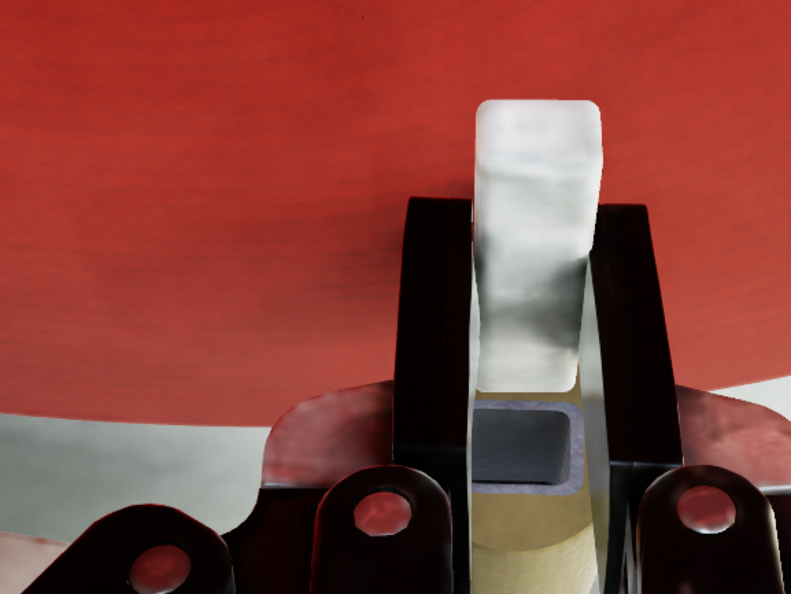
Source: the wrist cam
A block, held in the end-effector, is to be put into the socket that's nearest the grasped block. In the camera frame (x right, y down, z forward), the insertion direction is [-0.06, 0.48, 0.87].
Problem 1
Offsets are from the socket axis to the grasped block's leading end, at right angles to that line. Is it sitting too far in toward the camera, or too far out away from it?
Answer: Too far out away from it
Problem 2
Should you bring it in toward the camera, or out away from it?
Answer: In toward the camera
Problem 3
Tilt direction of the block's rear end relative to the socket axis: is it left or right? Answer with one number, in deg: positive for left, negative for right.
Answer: 1
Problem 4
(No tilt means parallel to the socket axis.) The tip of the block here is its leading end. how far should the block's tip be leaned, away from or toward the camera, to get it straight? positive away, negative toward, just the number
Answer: +5°
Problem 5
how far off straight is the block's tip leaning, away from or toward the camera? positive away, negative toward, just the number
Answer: -5°
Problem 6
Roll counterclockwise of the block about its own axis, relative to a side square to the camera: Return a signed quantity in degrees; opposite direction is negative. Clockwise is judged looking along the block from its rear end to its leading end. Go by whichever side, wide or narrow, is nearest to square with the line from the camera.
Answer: 5
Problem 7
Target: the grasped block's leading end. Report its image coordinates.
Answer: [523, 364]
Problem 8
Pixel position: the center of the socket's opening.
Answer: [516, 446]
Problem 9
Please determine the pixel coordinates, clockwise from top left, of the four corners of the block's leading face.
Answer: [472, 333], [572, 333], [575, 396], [472, 397]
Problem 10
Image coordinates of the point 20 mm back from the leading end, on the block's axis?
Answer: [529, 277]
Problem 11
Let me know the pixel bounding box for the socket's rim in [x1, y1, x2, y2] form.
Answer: [461, 408, 570, 485]
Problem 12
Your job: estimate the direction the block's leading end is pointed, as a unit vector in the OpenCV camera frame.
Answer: [-0.05, 0.55, 0.83]
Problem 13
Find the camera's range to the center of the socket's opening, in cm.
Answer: 21.8 cm
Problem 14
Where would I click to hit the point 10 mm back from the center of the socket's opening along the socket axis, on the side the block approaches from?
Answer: [520, 417]
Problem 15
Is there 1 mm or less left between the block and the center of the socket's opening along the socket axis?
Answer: No
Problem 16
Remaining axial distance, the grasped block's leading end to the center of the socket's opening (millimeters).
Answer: 18.6 mm
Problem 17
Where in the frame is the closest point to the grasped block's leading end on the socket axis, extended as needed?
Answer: [522, 390]
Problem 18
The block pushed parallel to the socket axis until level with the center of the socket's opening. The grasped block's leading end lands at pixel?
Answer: [517, 422]
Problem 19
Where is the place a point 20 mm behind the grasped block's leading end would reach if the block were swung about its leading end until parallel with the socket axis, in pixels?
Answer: [530, 291]
